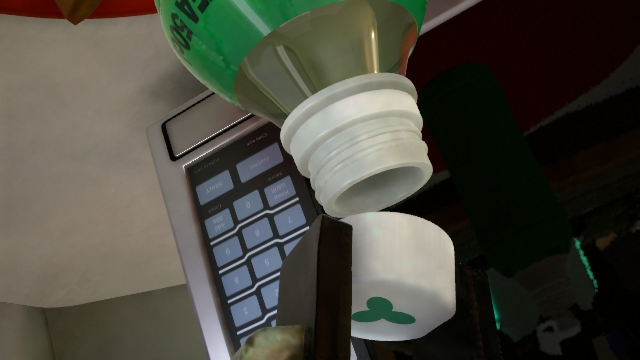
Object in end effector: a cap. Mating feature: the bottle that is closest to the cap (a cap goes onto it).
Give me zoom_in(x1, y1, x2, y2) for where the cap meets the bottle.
zoom_in(250, 60, 500, 310)
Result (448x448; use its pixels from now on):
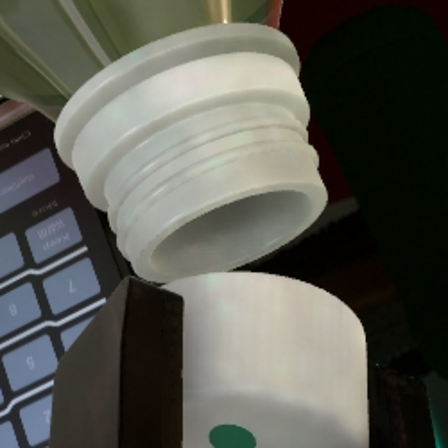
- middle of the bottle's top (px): [231, 236]
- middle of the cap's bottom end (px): [241, 335]
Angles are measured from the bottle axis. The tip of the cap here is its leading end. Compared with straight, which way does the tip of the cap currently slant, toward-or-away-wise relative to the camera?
Away from the camera
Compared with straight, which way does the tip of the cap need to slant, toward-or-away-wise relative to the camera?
Toward the camera
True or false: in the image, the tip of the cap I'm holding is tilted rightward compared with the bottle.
True
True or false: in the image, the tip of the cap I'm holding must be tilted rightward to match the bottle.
False
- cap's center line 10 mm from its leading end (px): [240, 407]
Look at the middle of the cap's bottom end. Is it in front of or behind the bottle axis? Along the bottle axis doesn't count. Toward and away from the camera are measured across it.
behind
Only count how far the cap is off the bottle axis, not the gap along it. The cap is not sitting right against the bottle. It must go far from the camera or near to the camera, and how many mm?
Near to the camera, by 8.7 mm.
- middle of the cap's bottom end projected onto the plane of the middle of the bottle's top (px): [214, 267]
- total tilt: 26.8°
